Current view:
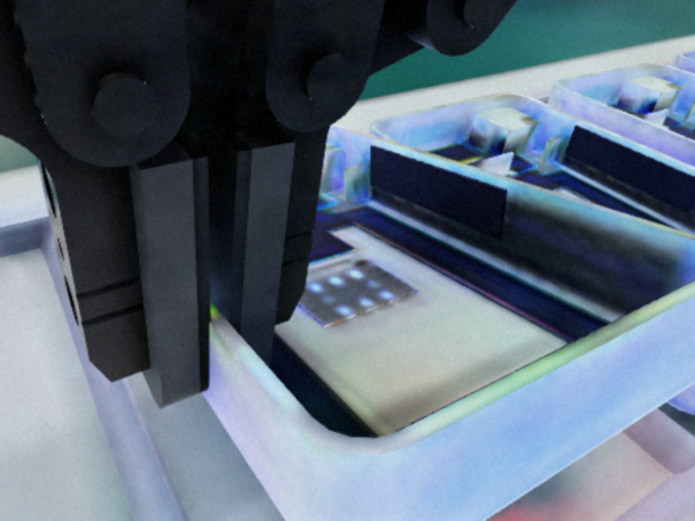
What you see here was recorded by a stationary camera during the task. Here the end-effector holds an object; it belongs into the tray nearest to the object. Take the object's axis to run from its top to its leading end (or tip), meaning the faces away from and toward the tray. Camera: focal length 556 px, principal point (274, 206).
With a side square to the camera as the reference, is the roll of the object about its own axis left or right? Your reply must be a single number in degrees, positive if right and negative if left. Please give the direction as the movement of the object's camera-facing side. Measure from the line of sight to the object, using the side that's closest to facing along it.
33
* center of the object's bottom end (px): (324, 283)
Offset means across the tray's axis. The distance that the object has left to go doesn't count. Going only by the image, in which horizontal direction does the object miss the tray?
Rightward
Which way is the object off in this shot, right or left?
It's off to the right.
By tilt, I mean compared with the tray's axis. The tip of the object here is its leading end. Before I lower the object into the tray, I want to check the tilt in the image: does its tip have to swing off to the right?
No
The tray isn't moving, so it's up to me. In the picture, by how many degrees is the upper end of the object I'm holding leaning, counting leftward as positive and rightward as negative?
7°
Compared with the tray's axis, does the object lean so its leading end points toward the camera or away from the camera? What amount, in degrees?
11° toward
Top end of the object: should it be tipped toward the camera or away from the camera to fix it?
toward
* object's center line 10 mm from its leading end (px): (324, 237)
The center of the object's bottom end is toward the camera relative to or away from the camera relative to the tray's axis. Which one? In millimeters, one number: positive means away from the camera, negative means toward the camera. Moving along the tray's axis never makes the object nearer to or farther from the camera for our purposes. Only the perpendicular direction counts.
-3
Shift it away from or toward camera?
Away
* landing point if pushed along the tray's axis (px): (319, 325)
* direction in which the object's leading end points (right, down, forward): [0.05, 0.93, 0.37]
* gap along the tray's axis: 11 mm
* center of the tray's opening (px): (312, 313)
